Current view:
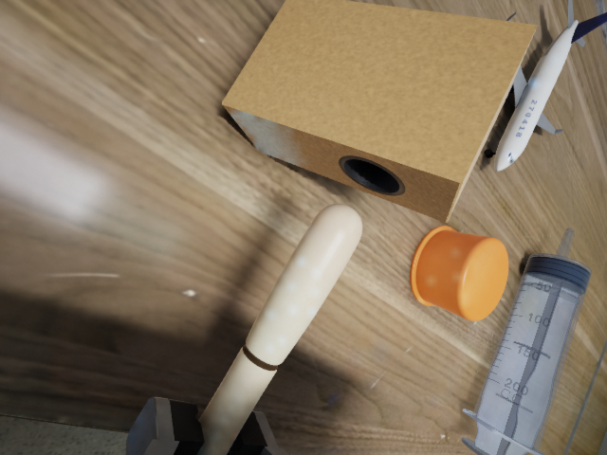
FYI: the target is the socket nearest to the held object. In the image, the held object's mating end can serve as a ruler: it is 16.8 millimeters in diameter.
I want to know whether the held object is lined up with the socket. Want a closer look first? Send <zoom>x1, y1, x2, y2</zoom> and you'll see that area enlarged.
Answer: <zoom>160, 90, 510, 440</zoom>
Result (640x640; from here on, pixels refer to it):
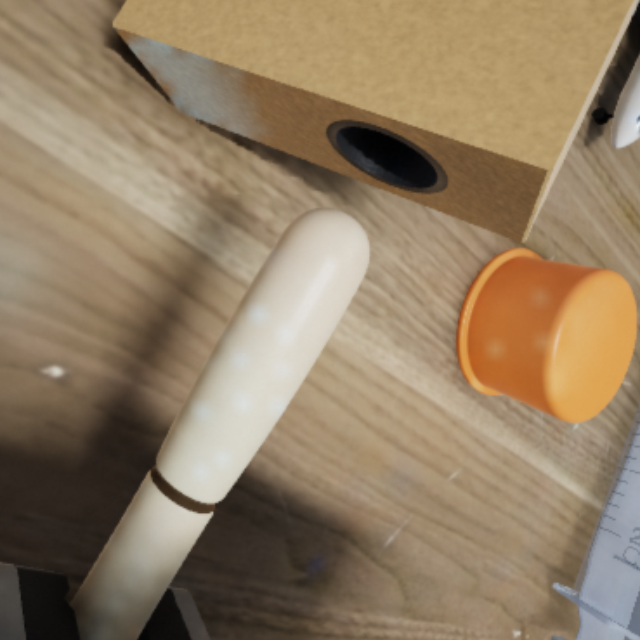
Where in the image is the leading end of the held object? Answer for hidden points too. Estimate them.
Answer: (347, 214)
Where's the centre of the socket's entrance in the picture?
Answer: (385, 158)
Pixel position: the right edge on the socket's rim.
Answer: (435, 183)
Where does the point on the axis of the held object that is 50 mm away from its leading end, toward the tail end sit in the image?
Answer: (201, 456)
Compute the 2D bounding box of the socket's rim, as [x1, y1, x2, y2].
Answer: [335, 126, 437, 188]
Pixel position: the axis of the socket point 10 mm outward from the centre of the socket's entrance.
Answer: (361, 204)
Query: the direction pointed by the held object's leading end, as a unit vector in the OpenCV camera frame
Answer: [0.51, -0.86, -0.01]
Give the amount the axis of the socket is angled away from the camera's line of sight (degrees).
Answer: 69°
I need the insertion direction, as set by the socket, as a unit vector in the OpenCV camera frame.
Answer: [0.47, -0.87, 0.14]
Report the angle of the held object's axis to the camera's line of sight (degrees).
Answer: 83°
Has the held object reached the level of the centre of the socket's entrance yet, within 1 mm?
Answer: No
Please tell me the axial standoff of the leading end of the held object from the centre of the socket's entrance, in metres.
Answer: 0.0145 m
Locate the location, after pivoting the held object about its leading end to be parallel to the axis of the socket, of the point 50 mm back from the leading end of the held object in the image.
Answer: (209, 475)
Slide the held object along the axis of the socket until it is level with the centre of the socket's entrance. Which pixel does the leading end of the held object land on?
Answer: (383, 145)
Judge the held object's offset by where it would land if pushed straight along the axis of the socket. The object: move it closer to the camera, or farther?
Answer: Farther
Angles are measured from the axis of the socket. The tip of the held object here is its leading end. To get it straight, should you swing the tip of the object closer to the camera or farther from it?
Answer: farther
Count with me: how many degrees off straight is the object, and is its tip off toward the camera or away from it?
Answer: 8 degrees, toward the camera.
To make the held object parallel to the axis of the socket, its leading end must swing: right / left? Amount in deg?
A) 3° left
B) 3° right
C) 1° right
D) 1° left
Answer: A
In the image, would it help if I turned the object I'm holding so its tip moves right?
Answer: No
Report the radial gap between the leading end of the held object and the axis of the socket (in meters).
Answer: 0.0058 m
